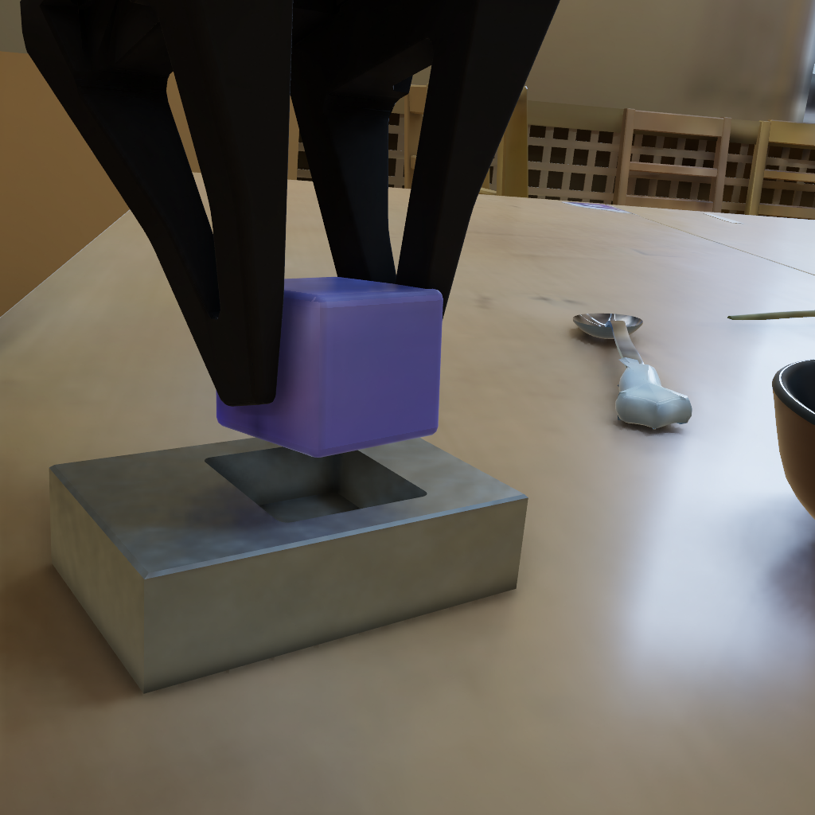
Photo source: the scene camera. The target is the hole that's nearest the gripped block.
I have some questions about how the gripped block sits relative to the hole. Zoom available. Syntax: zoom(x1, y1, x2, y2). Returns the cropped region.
zoom(60, 170, 550, 660)
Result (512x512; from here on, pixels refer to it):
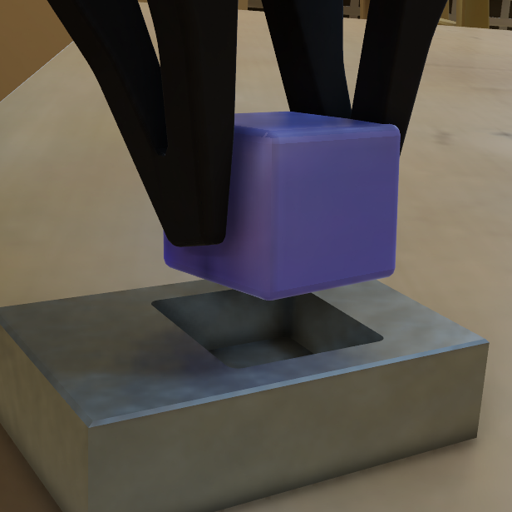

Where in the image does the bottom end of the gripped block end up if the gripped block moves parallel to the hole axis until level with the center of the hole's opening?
(275, 319)

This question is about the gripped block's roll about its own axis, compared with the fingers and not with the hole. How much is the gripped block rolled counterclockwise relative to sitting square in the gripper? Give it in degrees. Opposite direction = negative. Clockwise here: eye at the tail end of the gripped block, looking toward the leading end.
8

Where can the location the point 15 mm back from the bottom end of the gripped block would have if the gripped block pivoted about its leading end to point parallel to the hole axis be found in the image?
(284, 188)

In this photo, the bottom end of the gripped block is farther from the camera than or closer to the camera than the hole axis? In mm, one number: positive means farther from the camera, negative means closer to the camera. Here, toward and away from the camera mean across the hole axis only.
0.6

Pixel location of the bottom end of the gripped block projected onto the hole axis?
(268, 273)

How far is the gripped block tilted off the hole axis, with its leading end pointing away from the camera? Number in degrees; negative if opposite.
-5

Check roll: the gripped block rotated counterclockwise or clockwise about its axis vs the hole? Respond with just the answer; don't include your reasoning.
Counterclockwise

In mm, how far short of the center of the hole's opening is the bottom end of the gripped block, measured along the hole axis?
8.7 mm

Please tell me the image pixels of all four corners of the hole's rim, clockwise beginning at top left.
(147, 301), (291, 280), (388, 339), (231, 370)

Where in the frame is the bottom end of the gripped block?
(278, 272)

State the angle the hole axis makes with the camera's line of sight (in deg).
68

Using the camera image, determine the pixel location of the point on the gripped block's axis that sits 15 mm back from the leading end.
(279, 186)

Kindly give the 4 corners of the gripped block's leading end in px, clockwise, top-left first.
(160, 267), (287, 247), (398, 277), (267, 304)
